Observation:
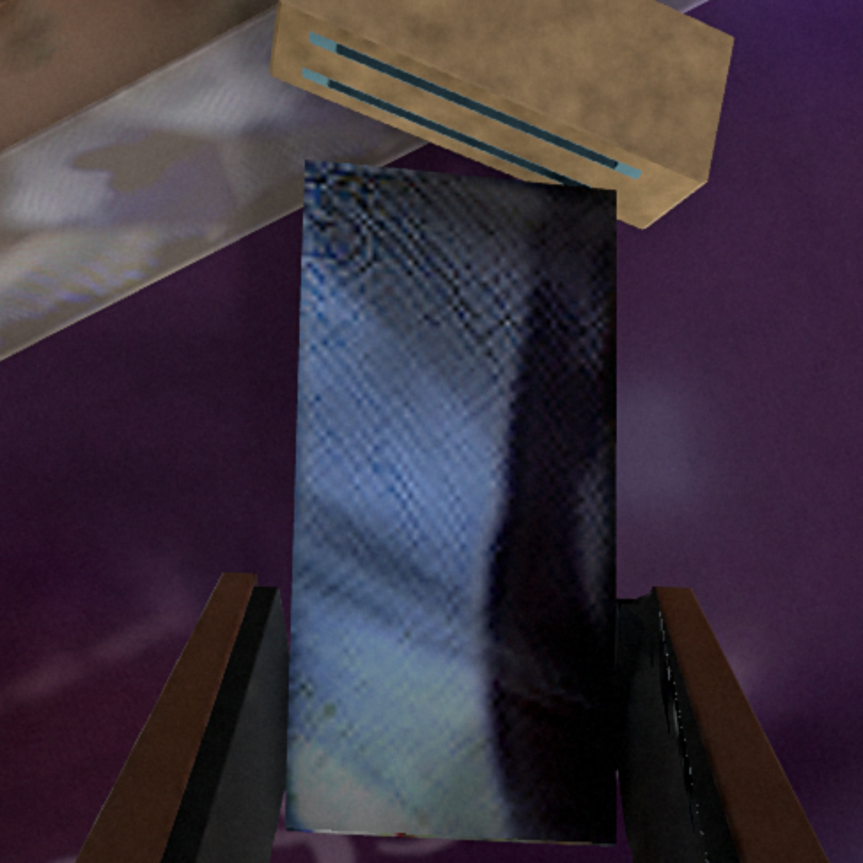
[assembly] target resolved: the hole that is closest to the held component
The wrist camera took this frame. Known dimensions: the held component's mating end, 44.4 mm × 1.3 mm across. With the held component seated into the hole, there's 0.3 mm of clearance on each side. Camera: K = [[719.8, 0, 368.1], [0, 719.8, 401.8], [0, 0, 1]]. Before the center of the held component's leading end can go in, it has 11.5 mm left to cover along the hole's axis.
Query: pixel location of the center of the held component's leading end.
[462, 172]

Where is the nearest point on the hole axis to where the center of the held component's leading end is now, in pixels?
[460, 174]

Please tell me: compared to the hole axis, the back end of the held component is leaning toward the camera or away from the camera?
Away

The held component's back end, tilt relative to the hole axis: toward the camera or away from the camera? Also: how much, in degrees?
6° away

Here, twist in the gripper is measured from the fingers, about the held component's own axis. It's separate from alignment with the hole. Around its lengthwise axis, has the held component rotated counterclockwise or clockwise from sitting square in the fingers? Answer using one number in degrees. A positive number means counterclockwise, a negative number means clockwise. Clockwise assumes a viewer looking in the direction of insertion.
-11

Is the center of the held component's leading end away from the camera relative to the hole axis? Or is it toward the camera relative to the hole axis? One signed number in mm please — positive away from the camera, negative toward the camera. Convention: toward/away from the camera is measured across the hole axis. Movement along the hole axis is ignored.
-0.6

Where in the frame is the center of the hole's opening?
[480, 108]

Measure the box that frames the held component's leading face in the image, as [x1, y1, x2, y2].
[305, 160, 616, 181]

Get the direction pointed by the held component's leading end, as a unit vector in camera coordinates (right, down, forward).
[0.04, -0.99, 0.16]

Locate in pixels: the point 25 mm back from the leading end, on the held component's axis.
[459, 344]

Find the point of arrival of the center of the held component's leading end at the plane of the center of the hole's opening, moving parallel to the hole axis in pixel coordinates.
[482, 105]

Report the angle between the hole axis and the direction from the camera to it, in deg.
51

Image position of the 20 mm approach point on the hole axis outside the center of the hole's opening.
[445, 225]

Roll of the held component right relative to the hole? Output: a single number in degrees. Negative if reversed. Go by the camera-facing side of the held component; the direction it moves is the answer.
-8

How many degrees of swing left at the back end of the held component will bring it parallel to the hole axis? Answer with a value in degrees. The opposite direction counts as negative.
15

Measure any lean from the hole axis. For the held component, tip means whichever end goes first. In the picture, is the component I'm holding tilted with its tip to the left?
Yes
